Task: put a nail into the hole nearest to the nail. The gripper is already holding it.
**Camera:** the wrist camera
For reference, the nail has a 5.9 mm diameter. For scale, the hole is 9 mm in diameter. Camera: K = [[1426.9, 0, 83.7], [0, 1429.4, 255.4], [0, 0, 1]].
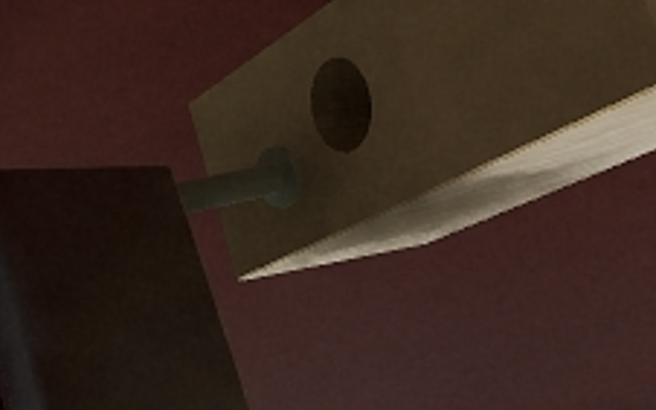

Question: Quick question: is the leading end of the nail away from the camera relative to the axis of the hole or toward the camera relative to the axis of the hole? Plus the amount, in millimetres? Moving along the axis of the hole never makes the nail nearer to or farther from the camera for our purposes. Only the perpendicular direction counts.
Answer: Away, 6 mm

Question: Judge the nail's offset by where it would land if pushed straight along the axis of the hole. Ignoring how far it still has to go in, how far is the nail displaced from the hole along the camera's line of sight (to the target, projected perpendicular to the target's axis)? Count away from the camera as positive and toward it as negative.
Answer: +6 mm

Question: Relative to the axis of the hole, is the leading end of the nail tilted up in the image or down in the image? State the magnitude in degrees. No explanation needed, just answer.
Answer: Up, 2°

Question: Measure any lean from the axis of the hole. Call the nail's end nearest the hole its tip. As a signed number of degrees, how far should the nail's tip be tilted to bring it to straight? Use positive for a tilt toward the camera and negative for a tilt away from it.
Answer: +4°

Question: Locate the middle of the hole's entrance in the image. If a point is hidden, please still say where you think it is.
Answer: (340, 105)

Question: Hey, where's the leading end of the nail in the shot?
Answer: (282, 176)

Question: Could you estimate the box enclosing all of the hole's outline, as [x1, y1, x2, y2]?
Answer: [311, 57, 371, 153]

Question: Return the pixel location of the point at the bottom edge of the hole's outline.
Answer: (347, 153)

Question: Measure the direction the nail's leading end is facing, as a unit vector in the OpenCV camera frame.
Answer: [0.83, -0.19, 0.51]

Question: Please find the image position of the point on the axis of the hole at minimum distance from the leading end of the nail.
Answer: (308, 109)

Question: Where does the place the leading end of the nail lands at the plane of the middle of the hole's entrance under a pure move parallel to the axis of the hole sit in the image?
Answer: (313, 171)
